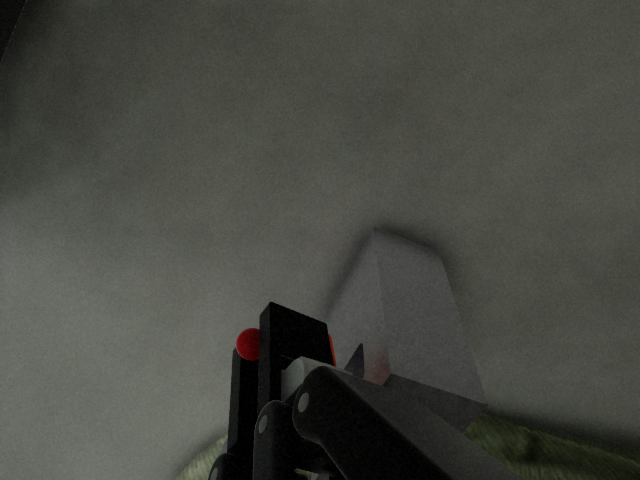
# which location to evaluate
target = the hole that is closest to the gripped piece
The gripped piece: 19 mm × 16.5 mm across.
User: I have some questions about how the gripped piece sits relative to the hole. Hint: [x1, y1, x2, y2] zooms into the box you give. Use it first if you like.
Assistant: [160, 230, 400, 470]
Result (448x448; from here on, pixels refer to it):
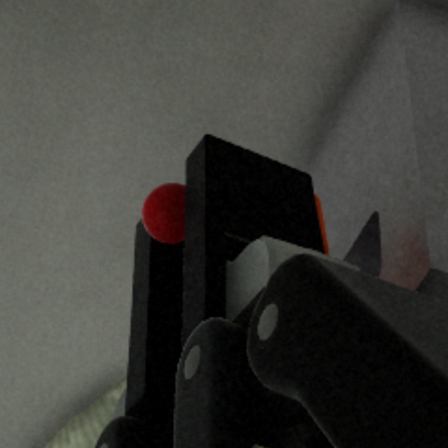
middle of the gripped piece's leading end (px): [302, 256]
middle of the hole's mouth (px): [357, 273]
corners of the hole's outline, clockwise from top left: [378, 203], [382, 275], [335, 345], [335, 272]
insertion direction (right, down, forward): [0.92, 0.34, 0.18]
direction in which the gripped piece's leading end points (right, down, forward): [0.84, 0.38, 0.39]
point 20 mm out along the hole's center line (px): [255, 240]
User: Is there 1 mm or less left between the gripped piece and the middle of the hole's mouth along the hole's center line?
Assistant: no
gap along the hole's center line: 12 mm
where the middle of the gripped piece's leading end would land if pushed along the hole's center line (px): [362, 275]
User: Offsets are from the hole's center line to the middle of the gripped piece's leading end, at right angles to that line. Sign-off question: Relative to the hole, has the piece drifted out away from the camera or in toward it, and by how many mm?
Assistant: In toward the camera, 3 mm
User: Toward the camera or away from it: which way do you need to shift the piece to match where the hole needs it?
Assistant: Away
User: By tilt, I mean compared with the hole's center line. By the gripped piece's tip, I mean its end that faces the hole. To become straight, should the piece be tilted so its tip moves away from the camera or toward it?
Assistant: It should be tilted so its tip moves toward the camera.
